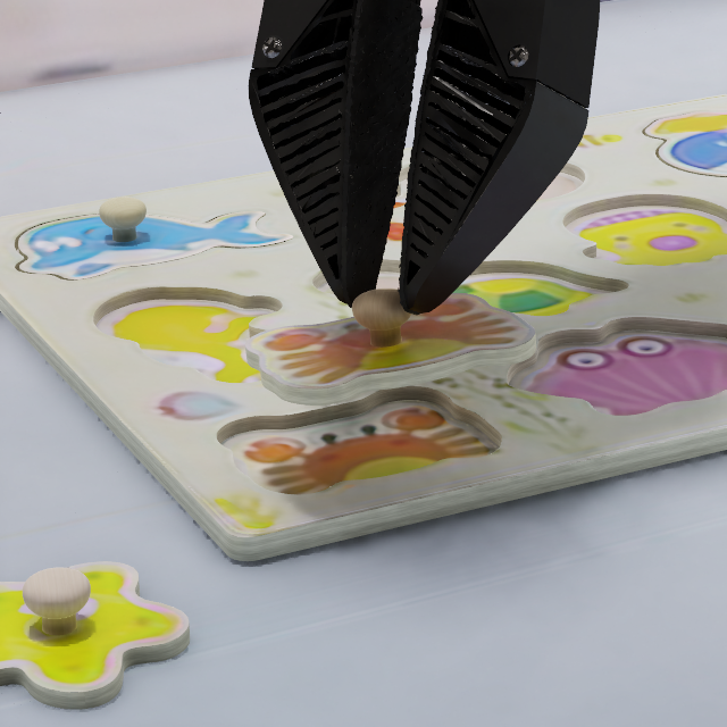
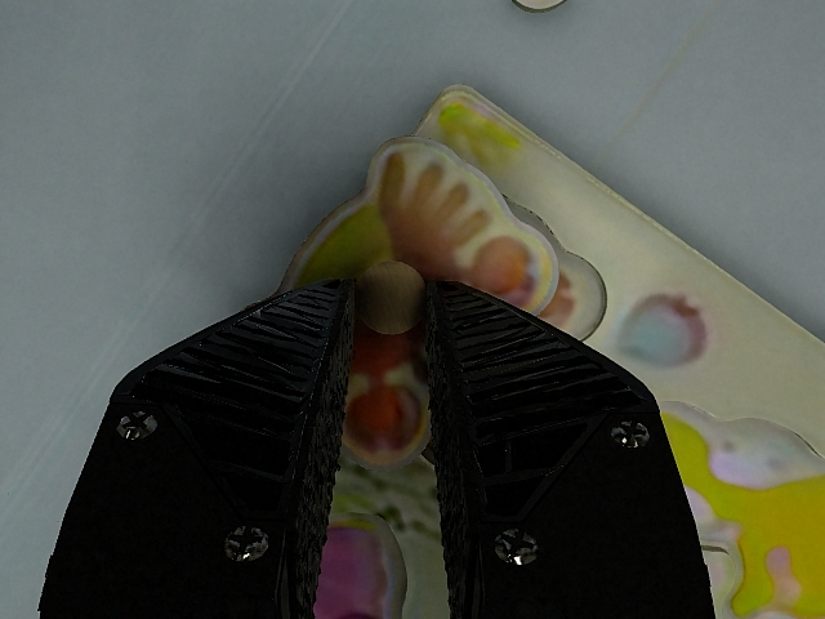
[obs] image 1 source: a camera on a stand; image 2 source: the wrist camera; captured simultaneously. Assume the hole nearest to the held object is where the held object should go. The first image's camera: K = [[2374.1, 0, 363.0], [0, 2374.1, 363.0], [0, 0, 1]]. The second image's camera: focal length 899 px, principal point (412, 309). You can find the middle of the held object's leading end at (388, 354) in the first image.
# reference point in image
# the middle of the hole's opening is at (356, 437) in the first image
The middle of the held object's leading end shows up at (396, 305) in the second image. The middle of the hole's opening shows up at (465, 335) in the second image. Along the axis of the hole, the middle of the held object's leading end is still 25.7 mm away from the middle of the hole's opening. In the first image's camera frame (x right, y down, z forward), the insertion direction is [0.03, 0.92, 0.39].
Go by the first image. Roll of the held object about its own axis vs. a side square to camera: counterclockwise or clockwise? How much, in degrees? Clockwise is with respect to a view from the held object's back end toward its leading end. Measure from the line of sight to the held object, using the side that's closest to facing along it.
counterclockwise, 19 degrees
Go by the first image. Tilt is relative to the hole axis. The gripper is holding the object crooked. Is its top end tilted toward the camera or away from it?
away
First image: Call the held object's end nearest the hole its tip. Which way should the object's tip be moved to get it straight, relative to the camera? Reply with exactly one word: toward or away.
away
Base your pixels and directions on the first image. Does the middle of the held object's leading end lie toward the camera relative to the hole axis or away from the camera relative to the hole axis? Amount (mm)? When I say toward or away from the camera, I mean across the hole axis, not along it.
toward, 13.6 mm
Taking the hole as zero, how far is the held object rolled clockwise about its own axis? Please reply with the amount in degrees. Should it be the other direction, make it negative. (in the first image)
3
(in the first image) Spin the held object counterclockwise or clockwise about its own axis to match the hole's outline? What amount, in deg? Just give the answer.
counterclockwise, 3 degrees
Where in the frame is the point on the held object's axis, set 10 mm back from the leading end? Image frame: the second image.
(397, 309)
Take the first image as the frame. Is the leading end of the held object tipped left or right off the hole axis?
right
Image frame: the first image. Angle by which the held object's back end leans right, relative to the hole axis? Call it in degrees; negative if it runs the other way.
-4
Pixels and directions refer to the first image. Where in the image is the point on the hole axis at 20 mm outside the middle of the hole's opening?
(354, 355)
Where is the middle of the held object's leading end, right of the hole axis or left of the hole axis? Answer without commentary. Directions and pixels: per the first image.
right
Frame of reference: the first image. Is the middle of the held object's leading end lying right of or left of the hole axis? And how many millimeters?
right, 7.5 mm
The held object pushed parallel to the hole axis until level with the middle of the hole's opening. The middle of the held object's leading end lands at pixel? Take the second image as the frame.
(405, 298)
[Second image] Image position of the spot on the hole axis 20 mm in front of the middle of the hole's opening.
(465, 344)
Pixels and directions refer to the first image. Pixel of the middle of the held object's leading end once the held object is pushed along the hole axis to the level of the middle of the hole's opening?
(391, 461)
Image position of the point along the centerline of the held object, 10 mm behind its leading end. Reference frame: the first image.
(383, 310)
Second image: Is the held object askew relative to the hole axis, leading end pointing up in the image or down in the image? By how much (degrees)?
up, 1 degree
